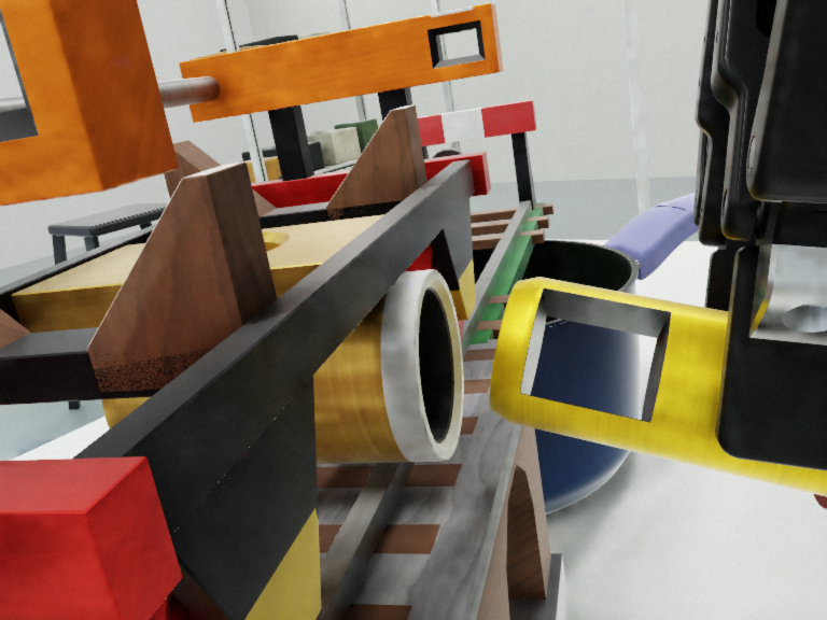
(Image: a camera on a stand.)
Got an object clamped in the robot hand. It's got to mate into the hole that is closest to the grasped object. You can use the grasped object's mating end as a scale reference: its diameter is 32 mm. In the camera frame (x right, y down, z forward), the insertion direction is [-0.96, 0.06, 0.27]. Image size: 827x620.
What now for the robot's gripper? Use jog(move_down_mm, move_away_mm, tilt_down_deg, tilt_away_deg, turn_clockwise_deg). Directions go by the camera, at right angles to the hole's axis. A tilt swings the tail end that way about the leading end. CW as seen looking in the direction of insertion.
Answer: jog(3.2, -5.0, -15, -2, 0)
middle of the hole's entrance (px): [440, 363]
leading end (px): [504, 345]
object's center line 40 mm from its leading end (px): [696, 385]
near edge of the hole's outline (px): [419, 365]
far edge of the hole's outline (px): [458, 361]
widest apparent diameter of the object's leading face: 136 px
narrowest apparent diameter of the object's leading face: 16 px
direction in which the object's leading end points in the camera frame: [-0.95, -0.19, 0.24]
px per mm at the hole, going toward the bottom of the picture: 4.7
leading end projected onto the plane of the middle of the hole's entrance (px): [445, 348]
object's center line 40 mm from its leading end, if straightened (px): [700, 335]
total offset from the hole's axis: 5.9 mm
